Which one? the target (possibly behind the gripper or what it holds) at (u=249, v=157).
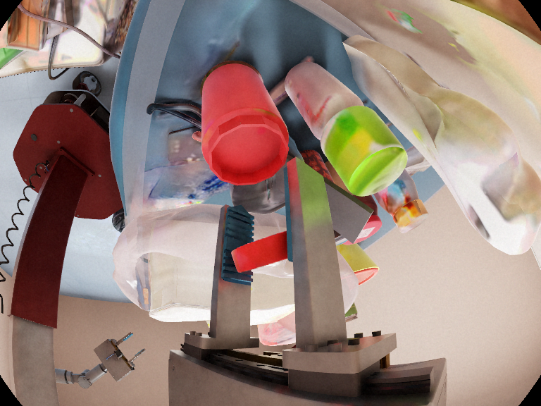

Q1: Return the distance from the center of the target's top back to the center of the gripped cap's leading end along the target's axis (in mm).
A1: 31.1
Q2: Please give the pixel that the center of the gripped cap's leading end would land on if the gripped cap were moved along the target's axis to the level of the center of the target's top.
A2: (261, 194)
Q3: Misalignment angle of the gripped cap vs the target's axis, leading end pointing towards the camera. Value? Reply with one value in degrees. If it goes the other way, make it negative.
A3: 21
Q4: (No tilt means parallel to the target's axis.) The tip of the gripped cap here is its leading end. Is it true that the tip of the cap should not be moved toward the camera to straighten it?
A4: Yes
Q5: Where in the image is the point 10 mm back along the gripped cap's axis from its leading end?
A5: (279, 256)
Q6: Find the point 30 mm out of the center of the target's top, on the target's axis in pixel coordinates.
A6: (261, 205)
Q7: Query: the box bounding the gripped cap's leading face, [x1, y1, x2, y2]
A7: [230, 223, 315, 251]
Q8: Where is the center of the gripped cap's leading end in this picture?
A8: (273, 238)
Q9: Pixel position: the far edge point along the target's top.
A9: (256, 183)
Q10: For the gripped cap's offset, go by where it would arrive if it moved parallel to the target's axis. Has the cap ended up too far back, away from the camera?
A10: Yes
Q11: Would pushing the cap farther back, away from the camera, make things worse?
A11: Yes
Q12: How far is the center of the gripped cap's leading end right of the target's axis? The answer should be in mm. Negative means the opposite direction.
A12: 1.4
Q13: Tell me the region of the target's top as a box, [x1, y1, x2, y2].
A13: [208, 123, 287, 185]
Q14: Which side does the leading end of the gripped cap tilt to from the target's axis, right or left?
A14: left
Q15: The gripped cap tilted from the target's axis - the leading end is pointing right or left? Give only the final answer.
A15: left
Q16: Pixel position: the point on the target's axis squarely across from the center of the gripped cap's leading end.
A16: (261, 207)
